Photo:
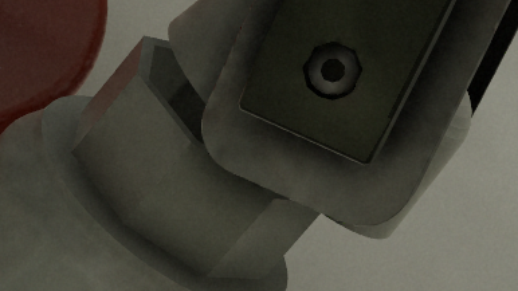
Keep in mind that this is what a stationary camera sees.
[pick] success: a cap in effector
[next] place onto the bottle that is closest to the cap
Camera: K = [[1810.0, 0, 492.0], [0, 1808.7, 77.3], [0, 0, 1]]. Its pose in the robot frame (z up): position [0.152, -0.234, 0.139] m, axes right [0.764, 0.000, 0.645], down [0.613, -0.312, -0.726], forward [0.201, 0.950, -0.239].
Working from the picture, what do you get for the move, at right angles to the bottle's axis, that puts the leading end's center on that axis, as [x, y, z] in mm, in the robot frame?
[-4.3, 0.6, 0.0]

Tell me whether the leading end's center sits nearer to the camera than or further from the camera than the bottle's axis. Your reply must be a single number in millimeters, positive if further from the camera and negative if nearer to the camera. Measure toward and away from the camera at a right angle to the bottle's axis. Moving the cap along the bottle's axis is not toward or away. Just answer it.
0

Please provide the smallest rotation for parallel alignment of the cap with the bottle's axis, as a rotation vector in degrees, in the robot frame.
[4, -5, 0]

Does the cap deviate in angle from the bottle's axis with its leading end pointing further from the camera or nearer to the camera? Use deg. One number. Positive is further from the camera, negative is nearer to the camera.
-4.3
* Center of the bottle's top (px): (235, 119)
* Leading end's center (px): (283, 126)
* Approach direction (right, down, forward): [-0.64, 0.73, 0.24]
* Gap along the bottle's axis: 3 mm
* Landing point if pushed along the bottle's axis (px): (267, 146)
